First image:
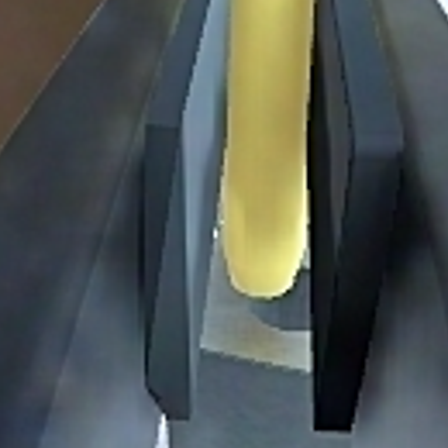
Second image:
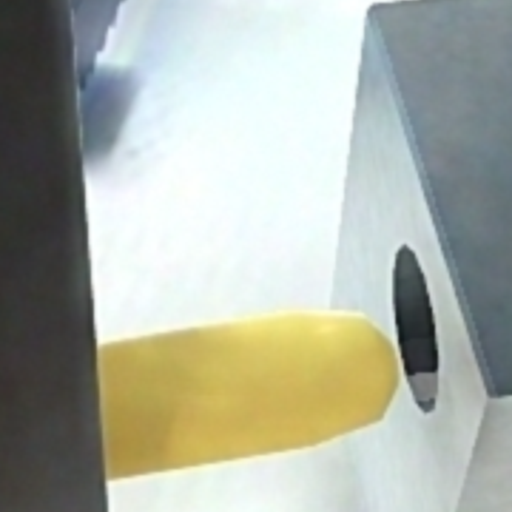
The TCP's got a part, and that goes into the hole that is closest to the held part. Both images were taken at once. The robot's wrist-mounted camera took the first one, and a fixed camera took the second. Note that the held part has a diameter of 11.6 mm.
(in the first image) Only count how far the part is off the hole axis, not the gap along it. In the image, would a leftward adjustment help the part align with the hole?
No
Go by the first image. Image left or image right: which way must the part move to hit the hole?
Image right
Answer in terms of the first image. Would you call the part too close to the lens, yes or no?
Yes
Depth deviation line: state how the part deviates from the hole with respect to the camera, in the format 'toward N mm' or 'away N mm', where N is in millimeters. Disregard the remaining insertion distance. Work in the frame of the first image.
toward 2 mm
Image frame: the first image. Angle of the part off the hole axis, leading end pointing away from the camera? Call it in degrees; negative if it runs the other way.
-2
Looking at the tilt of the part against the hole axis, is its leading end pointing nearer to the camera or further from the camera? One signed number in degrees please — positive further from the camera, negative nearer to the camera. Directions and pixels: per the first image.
-2
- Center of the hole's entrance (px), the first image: [295, 297]
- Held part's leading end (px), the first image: [261, 287]
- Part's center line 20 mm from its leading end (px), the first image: [267, 172]
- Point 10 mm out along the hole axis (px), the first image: [300, 247]
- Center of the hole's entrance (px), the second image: [414, 329]
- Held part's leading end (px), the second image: [393, 363]
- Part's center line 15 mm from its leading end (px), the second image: [214, 394]
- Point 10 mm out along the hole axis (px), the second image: [299, 345]
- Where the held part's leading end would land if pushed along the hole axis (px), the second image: [432, 357]
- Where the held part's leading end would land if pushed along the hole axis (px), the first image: [260, 303]
